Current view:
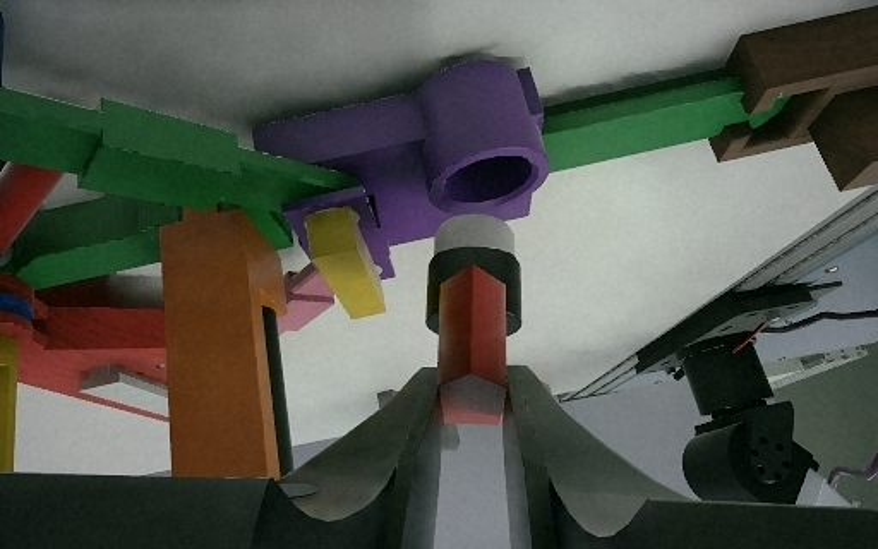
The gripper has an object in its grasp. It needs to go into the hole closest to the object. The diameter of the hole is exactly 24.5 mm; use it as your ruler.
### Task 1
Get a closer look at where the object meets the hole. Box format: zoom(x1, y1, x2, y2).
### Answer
zoom(270, 110, 650, 490)
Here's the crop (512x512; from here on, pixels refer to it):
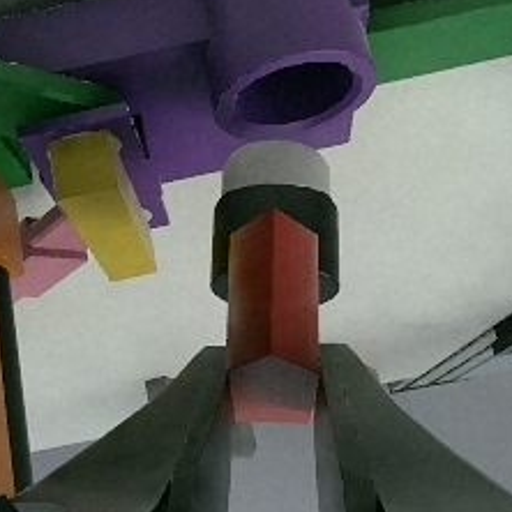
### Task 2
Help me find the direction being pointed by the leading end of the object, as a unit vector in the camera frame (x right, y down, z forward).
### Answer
[0.04, -0.91, 0.42]
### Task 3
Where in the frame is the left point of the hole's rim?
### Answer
(232, 118)
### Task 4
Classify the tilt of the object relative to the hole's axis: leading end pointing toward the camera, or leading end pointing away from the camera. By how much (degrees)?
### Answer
6° away
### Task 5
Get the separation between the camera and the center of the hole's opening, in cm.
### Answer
17.2 cm
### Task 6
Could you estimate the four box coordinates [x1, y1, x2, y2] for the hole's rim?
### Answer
[231, 63, 360, 133]
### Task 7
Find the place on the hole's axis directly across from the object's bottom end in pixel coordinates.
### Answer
(311, 156)
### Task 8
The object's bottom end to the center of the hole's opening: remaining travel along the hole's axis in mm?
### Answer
12.7 mm
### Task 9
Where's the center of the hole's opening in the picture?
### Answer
(295, 100)
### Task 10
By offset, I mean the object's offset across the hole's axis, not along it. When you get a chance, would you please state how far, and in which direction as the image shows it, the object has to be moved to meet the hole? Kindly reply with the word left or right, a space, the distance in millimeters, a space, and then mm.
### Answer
right 7.0 mm
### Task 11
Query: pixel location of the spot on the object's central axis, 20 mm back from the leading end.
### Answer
(275, 257)
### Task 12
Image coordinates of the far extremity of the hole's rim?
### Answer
(302, 129)
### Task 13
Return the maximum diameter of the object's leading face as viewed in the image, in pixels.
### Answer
104
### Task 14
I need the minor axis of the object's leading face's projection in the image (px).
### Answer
50
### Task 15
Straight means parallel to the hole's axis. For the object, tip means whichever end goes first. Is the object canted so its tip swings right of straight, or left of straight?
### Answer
Right
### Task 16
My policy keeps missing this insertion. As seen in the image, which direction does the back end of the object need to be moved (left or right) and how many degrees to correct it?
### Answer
Right, 13 degrees
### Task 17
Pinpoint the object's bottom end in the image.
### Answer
(276, 163)
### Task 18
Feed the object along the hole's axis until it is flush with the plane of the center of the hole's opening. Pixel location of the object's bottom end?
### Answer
(262, 107)
